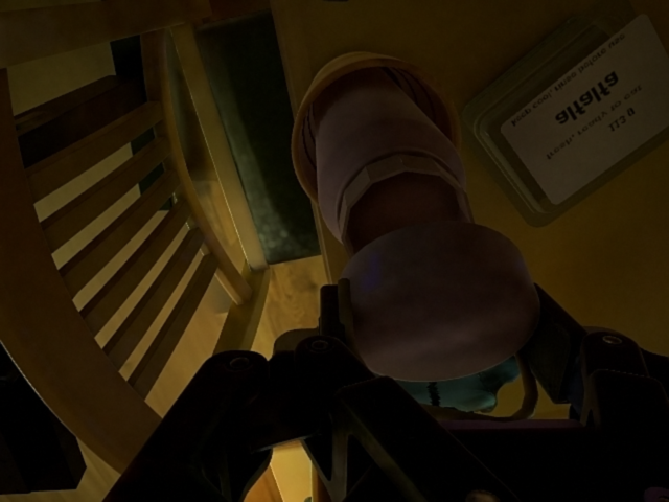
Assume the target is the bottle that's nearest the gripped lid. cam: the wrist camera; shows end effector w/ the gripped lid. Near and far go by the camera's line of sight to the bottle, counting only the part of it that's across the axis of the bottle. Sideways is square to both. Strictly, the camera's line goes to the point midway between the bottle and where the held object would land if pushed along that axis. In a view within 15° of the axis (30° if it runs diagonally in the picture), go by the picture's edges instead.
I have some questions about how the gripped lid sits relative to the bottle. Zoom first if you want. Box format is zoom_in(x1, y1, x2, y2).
zoom_in(250, 122, 630, 502)
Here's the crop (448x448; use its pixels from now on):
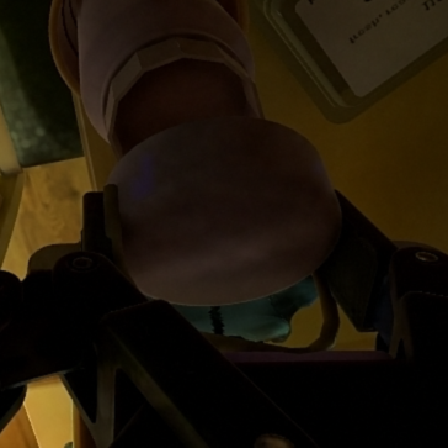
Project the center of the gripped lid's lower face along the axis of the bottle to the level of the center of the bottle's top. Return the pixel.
(184,127)
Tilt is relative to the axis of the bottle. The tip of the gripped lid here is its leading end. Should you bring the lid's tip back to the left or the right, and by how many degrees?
The left, 8.5°
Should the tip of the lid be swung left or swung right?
It should be swung left.
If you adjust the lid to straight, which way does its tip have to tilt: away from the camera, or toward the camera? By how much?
Away from the camera, 17.0 degrees
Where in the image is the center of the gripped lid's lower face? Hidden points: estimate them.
(211,193)
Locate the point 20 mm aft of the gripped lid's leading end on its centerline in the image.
(224,256)
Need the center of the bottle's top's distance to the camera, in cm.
19.5 cm
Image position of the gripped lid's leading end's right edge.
(323,164)
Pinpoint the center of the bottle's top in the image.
(186,128)
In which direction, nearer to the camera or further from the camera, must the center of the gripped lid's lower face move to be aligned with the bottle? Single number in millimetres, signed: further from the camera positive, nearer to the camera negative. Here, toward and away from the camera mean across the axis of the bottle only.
1
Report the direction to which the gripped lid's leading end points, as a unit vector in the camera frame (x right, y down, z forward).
[-0.03, -0.73, 0.68]
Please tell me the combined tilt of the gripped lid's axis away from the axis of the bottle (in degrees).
19.0
